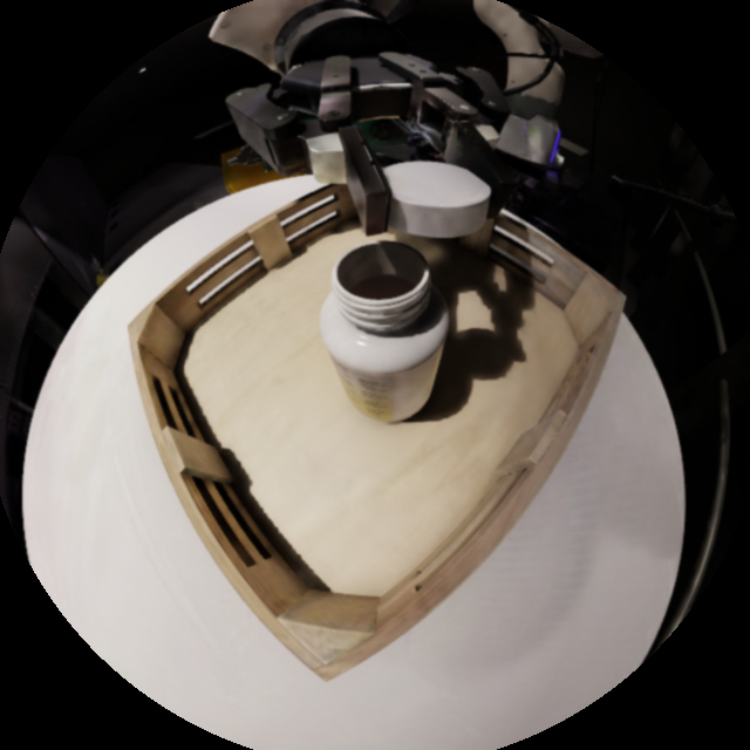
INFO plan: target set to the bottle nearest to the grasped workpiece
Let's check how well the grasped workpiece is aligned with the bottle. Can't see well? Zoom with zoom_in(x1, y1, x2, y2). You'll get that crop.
zoom_in(240, 80, 570, 410)
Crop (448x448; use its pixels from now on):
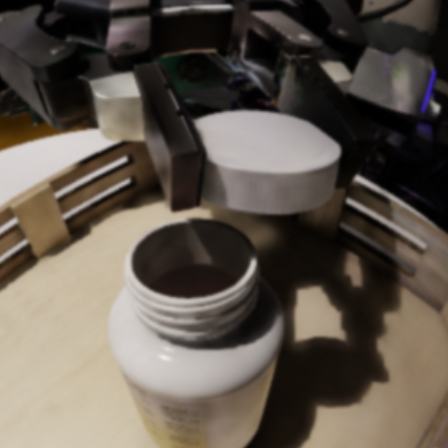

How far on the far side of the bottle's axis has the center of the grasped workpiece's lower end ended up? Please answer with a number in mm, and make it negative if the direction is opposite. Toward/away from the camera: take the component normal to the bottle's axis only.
16.6

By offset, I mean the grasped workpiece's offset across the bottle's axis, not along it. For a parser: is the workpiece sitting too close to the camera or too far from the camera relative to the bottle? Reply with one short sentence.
It is too far from the camera.

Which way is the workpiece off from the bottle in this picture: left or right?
right

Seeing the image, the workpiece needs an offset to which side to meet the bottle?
The left

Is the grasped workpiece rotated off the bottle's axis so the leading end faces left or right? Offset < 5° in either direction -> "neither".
neither
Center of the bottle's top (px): (190, 255)
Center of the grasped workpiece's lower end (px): (258, 173)
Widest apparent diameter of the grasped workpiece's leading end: 153 px
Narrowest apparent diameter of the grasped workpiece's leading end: 70 px
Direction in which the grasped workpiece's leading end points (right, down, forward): [0.08, 0.43, 0.90]
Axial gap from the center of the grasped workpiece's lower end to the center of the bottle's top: 16.1 mm
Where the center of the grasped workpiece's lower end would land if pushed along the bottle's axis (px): (255, 220)
